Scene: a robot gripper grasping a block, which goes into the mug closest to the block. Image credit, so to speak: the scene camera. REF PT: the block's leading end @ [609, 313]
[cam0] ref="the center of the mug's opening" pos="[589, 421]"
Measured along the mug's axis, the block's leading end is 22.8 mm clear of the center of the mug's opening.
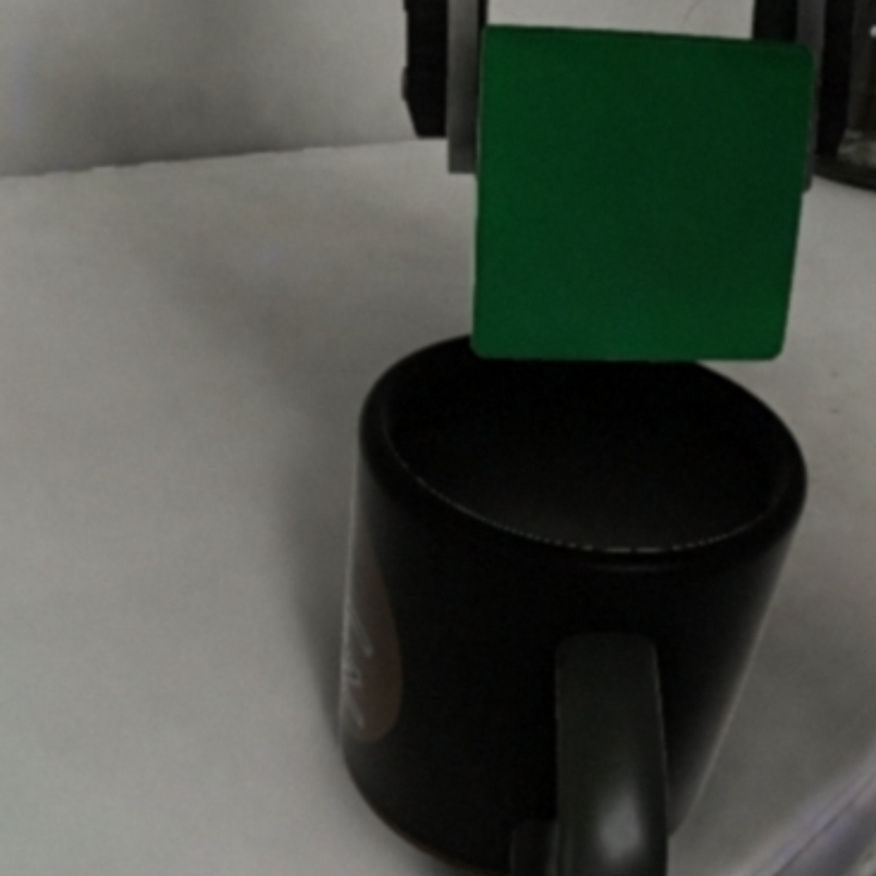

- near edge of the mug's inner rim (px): [565, 543]
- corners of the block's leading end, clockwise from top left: [470, 271], [707, 278], [784, 364], [471, 360]
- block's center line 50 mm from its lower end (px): [627, 30]
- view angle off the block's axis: 72°
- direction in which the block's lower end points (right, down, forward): [-0.04, 0.97, 0.25]
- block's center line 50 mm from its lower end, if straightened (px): [653, 34]
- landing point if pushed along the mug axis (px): [589, 422]
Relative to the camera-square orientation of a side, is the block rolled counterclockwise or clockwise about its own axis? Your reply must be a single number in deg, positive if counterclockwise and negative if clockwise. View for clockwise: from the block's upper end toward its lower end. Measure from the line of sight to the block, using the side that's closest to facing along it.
10
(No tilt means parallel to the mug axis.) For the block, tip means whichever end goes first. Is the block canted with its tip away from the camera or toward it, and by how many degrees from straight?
Tip toward the camera, 4°
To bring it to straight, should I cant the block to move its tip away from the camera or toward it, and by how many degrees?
Tip away from the camera, 4°
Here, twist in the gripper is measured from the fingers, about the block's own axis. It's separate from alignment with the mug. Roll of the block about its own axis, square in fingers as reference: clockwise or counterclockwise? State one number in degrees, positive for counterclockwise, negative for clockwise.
1
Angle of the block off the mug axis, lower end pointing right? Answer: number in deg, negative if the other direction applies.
5
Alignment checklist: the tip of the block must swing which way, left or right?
left
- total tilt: 7°
